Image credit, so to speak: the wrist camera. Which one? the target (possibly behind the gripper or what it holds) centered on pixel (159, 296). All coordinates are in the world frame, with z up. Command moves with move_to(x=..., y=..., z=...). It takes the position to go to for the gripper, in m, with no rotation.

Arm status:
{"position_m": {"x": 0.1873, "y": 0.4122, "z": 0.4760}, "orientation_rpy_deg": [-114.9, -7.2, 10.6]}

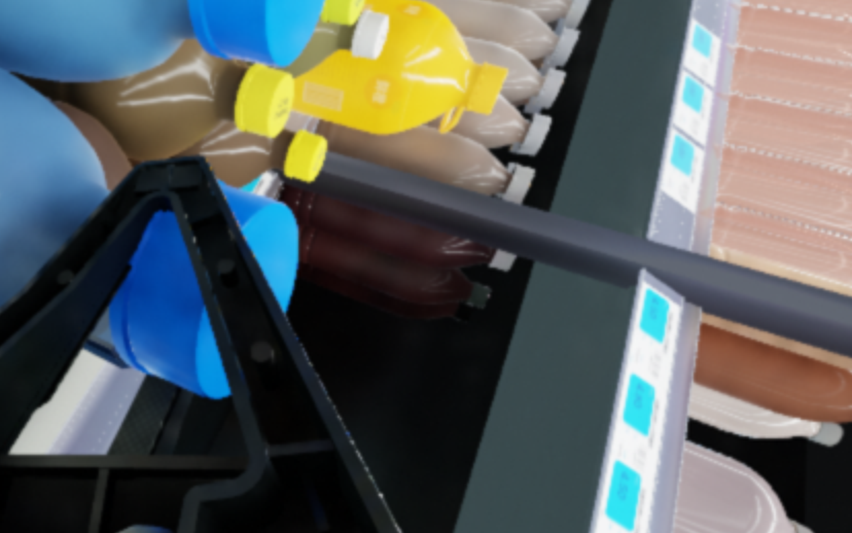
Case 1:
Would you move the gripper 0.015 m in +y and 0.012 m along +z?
move_to(x=0.1873, y=0.4272, z=0.4880)

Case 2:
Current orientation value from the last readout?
[-114.9, -7.2, 10.6]
